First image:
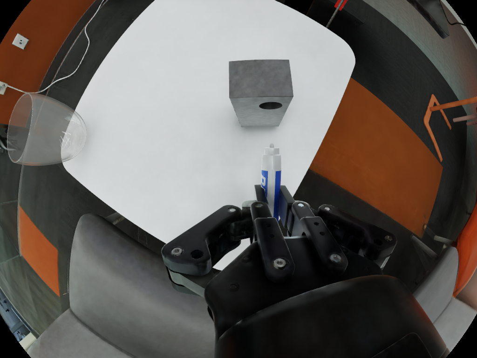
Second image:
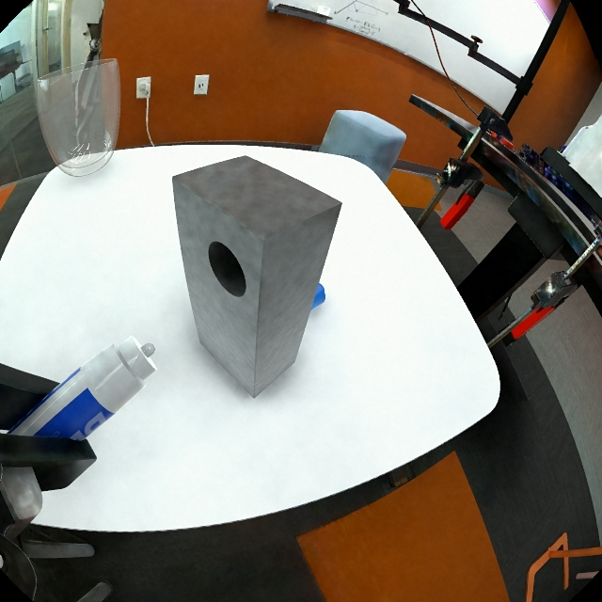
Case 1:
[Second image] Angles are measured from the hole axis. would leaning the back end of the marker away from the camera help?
no
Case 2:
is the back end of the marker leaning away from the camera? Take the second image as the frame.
yes
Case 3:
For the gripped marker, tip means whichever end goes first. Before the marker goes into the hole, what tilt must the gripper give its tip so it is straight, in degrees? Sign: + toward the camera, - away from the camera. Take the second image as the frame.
-8°
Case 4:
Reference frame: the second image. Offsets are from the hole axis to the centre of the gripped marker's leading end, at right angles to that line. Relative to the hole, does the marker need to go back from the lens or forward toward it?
Forward toward the lens, 9 mm.
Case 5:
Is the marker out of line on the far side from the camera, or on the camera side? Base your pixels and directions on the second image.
On the far side from the camera, 9 mm.
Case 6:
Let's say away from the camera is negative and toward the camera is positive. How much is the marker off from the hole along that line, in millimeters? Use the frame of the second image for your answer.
-9 mm
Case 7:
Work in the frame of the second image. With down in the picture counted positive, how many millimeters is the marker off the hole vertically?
8 mm
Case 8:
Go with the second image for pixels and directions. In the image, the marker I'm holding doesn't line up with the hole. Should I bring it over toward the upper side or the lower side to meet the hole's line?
upper
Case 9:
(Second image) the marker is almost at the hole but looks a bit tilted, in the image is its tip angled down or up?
its tip is angled up.
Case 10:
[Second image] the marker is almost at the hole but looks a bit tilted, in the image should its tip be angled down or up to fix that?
its tip should be angled down.
